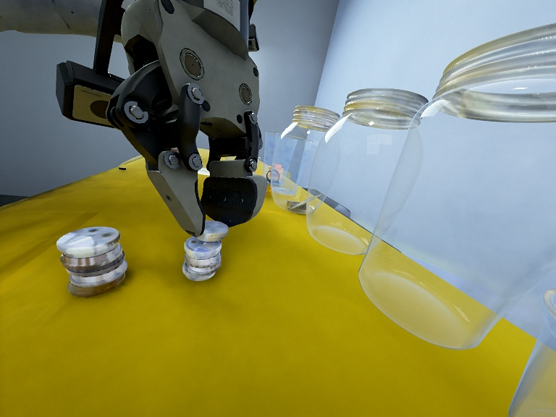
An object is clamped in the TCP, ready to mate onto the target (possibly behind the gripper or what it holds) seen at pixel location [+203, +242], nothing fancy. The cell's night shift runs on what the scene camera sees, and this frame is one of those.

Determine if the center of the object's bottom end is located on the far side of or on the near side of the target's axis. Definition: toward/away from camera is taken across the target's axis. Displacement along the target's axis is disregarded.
far side

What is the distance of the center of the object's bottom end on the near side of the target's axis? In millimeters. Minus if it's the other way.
-3.3

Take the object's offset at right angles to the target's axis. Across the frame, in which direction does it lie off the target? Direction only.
right

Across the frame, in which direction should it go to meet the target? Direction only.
left

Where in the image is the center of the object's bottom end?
(210,234)

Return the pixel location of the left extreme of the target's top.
(184,242)

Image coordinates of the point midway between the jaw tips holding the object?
(210,234)

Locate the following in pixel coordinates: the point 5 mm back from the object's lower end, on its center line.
(211,228)

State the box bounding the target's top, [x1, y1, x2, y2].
[184, 233, 222, 252]

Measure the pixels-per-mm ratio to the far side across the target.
0.7

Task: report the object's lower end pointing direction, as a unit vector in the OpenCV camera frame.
[-0.18, 0.94, 0.28]

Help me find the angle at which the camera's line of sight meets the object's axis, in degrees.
64°

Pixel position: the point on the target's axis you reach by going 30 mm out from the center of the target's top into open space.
(206,204)

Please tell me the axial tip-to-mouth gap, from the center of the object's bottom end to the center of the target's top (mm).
4.9 mm

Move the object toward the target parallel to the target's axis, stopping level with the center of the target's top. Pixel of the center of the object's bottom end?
(210,240)
